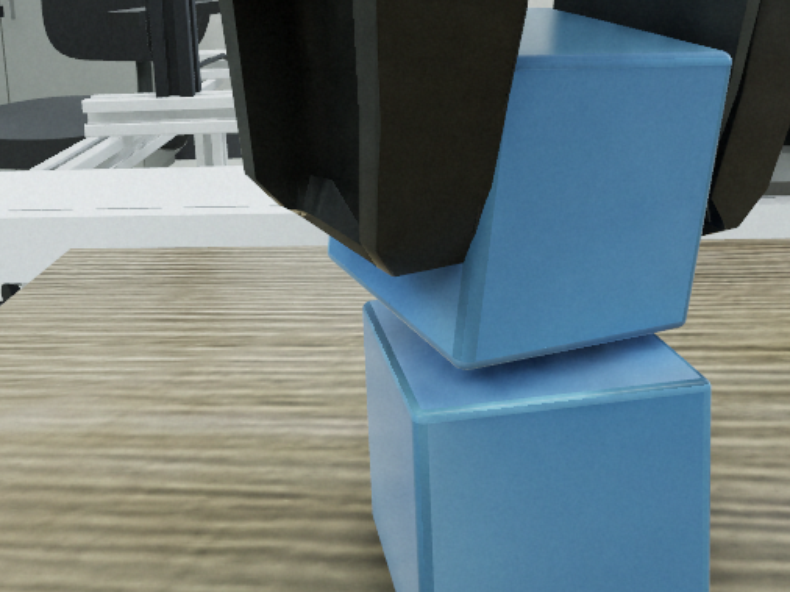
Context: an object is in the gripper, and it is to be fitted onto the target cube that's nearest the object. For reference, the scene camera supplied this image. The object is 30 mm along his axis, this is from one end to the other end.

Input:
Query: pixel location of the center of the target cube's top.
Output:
x=517, y=335

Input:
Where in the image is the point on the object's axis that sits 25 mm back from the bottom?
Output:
x=525, y=72

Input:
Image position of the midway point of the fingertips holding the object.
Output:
x=514, y=219

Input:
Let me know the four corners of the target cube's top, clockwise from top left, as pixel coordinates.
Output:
x=359, y=298, x=594, y=275, x=720, y=381, x=411, y=416

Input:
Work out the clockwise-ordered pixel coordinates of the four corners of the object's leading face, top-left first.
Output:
x=322, y=257, x=522, y=231, x=690, y=330, x=460, y=378

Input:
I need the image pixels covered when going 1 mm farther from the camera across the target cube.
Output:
3.7

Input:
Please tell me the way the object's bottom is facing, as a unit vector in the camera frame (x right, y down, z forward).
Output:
[-0.08, 0.97, 0.23]

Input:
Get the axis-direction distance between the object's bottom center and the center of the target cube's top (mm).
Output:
4 mm

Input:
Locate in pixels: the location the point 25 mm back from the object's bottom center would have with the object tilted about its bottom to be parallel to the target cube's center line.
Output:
x=490, y=68

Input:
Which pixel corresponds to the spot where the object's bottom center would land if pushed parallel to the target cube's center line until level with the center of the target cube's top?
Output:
x=498, y=327

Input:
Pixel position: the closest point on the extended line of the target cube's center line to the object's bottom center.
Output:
x=516, y=298

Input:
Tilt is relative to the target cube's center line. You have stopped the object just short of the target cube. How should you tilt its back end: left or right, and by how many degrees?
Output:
Left, 8°

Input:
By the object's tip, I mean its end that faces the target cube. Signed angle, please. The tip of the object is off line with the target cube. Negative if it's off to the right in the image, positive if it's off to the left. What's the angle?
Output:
8°

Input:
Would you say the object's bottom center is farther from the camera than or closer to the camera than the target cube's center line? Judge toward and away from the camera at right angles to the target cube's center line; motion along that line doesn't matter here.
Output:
Farther

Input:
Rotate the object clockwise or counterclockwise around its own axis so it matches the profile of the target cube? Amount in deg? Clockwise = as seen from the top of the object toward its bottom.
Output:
Clockwise, 20°

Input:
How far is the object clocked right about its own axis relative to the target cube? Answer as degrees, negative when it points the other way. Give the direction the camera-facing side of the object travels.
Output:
+20

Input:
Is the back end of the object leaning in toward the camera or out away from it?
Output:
toward
